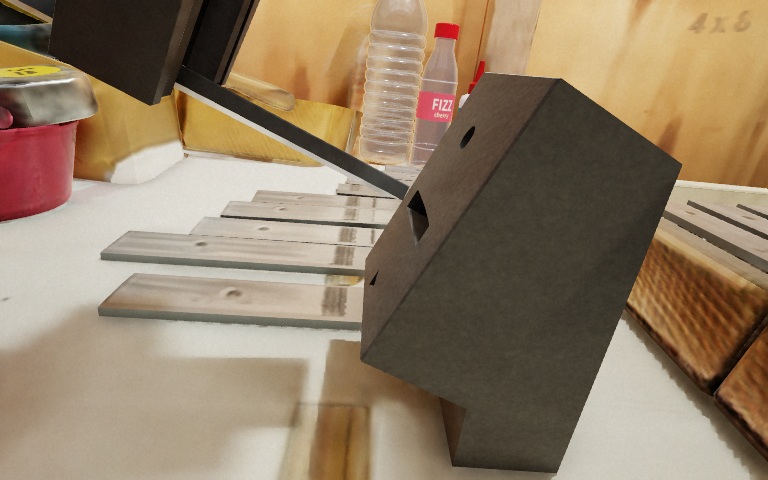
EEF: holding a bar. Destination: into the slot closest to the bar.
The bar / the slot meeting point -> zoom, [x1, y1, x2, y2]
[150, 0, 470, 320]
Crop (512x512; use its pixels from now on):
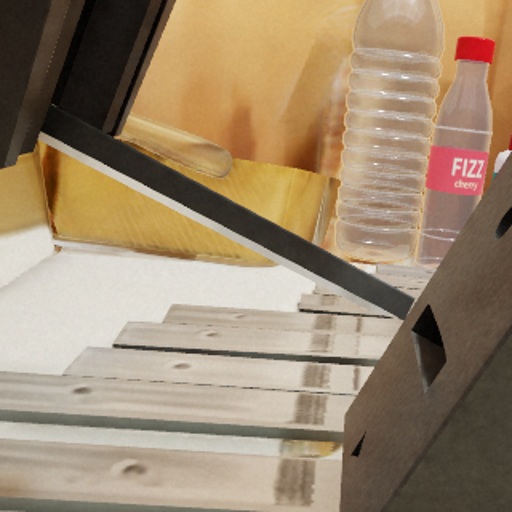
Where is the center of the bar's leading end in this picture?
[392, 305]
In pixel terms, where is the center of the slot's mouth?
[427, 342]
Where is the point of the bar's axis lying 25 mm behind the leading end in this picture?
[283, 248]
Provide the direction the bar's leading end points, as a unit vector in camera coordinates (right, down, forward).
[0.87, 0.43, 0.23]
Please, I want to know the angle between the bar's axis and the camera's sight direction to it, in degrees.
78
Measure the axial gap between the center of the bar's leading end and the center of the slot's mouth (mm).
9.6
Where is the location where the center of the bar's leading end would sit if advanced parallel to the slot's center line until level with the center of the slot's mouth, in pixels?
[430, 327]
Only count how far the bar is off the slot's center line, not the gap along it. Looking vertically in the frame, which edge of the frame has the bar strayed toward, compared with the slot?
The top edge
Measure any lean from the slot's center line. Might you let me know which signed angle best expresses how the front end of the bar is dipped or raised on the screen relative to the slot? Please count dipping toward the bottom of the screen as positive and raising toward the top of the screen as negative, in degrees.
-2°
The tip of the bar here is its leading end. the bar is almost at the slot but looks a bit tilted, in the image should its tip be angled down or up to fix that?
its tip should be angled down.
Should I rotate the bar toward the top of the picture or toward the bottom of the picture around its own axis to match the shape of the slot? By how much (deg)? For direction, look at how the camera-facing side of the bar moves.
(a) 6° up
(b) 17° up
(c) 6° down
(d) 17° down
d
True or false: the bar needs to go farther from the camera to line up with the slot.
False
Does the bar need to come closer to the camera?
Yes.
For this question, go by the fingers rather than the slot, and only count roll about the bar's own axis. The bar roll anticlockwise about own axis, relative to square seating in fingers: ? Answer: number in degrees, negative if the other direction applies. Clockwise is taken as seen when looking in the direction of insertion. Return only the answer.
18
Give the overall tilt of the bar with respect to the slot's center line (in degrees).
2
